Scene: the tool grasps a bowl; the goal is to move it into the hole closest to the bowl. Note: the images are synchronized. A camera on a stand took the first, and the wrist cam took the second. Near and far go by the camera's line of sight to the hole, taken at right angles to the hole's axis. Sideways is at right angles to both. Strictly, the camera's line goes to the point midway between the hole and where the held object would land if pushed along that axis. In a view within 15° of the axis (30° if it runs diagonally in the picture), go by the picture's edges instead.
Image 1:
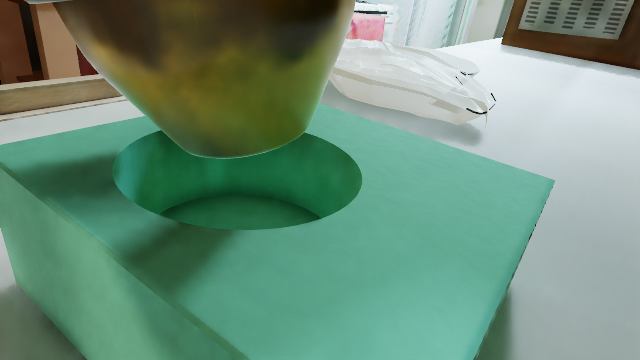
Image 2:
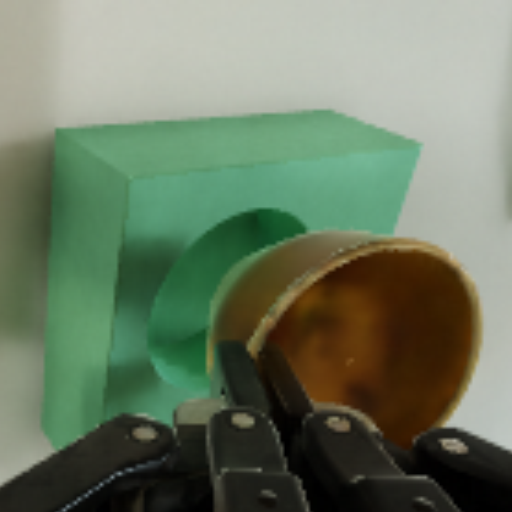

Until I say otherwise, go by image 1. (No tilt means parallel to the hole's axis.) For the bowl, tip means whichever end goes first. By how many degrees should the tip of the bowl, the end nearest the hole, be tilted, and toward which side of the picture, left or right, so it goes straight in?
13° to the left

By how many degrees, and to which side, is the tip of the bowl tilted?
13° to the right

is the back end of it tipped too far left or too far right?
left

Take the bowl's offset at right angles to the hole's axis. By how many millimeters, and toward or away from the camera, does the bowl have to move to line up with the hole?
5.2 mm toward the camera.

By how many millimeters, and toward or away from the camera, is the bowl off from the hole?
5.2 mm away from the camera.

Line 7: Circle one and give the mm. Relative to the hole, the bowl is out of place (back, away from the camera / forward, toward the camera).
Back, away from the camera, 5.2 mm
